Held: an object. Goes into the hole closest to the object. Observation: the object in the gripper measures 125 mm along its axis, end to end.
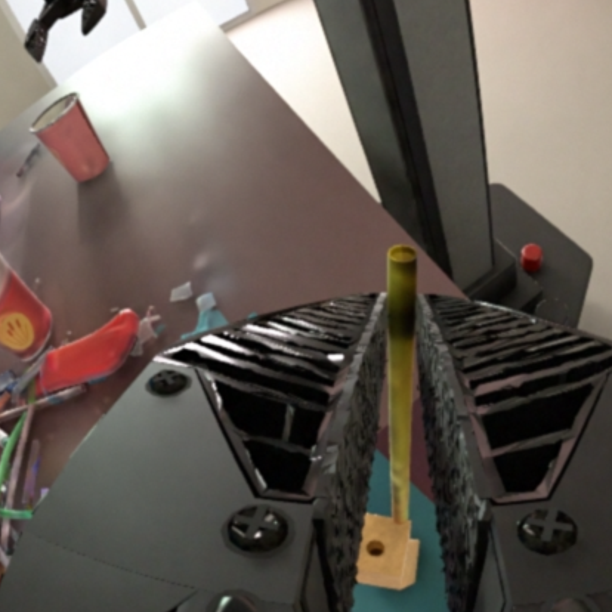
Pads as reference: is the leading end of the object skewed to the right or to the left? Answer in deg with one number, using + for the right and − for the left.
0

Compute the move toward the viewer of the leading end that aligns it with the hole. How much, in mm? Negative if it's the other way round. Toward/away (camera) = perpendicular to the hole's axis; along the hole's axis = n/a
10.9

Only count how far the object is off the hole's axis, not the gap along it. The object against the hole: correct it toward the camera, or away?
toward the camera

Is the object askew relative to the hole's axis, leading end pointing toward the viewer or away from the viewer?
Toward

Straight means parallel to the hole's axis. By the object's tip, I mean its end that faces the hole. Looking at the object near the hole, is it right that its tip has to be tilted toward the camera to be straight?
No
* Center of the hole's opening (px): x=375, y=548
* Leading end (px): x=400, y=518
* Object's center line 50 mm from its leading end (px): x=400, y=456
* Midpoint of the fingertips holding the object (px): x=401, y=314
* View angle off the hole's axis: 14°

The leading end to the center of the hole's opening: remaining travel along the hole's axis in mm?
Hard to tell when looking along the axis: about 1 to 21 mm. A look from the side would settle it.
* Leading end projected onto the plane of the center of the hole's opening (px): x=400, y=522
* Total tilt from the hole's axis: 5°
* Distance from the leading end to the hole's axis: 14.9 mm
